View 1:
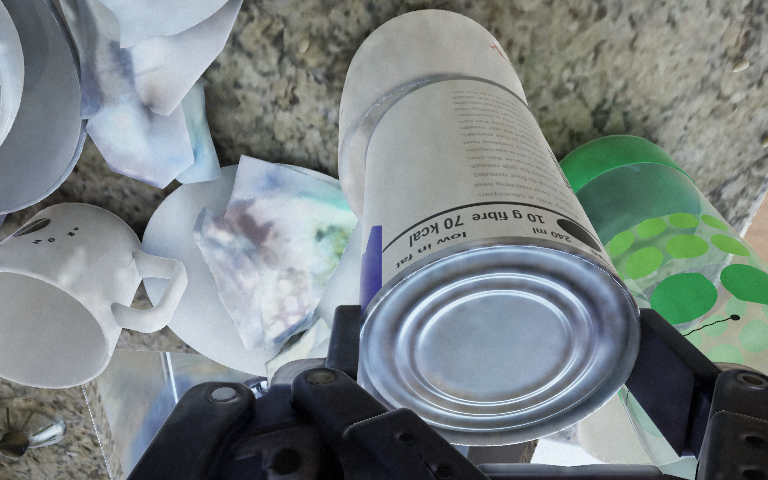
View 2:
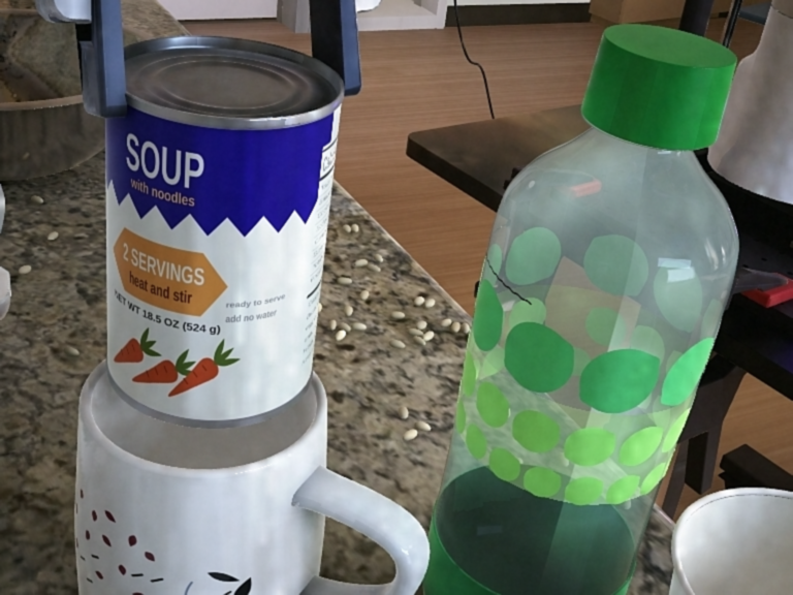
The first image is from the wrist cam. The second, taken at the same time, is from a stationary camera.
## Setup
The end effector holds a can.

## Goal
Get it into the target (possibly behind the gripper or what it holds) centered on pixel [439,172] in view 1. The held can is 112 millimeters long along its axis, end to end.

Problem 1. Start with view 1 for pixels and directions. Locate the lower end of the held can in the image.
(453, 162)
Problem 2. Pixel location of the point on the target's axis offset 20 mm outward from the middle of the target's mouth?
(442, 194)
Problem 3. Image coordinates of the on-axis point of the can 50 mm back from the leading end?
(467, 228)
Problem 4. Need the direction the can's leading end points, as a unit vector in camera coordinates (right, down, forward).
[0.00, -0.57, 0.82]
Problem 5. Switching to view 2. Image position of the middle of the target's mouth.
(206, 394)
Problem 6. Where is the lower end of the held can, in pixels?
(211, 365)
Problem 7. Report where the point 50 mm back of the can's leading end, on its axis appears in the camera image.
(217, 246)
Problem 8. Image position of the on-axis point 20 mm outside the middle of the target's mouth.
(207, 348)
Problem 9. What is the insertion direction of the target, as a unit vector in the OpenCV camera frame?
[-0.12, 0.86, 0.50]
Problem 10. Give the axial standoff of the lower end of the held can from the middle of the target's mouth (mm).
6 mm
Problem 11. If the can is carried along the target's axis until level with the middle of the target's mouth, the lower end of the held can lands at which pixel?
(210, 379)
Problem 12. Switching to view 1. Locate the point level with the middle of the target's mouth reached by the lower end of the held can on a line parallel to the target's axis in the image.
(452, 155)
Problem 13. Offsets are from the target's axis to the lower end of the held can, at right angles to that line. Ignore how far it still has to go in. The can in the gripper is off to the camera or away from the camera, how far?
To the camera, 7 mm.
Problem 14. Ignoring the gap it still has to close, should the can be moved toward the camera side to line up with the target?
No
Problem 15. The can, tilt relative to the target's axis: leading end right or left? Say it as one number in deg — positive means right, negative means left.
-1
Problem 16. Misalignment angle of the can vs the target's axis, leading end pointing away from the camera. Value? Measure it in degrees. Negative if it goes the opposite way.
-1
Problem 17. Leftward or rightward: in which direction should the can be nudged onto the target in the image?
Leftward
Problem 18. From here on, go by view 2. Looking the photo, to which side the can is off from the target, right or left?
Right
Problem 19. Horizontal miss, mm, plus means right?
2 mm
